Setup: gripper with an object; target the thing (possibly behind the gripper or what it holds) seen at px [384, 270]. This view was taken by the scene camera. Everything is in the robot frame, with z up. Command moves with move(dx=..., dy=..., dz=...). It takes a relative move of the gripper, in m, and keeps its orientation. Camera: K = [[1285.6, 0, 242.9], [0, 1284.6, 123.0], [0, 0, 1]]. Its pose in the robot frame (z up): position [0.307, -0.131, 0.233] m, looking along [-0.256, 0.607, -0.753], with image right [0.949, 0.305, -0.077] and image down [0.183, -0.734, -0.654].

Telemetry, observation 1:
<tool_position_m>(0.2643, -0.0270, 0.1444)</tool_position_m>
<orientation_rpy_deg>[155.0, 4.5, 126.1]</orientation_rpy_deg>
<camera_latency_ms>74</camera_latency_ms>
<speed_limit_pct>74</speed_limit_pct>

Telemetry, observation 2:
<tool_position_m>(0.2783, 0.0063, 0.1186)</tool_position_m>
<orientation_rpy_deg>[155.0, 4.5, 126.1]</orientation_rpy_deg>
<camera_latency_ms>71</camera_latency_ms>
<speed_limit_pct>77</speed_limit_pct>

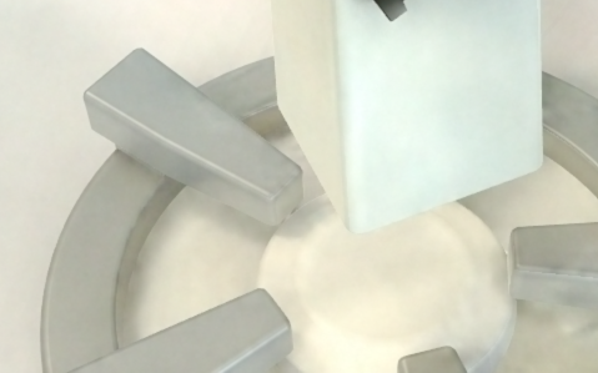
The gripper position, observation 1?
(0.2643, -0.0270, 0.1444)
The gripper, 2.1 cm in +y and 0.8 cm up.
move(dx=0.0000, dy=0.0210, dz=0.0080)
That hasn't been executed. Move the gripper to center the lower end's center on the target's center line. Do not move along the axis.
move(dx=-0.0029, dy=-0.0015, dz=0.0000)
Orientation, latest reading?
[155.0, 4.5, 126.1]
